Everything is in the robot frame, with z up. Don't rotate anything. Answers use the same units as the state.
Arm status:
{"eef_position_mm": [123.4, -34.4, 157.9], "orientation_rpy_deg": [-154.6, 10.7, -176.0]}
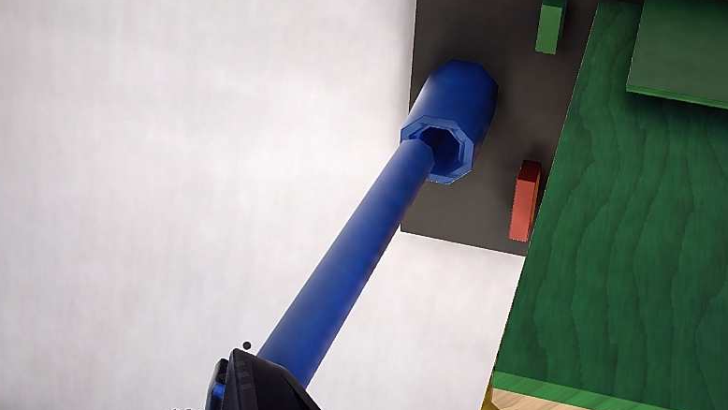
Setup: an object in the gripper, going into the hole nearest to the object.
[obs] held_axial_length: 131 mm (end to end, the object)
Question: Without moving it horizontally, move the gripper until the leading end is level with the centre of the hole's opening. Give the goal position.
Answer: [123.4, -34.4, 150.1]
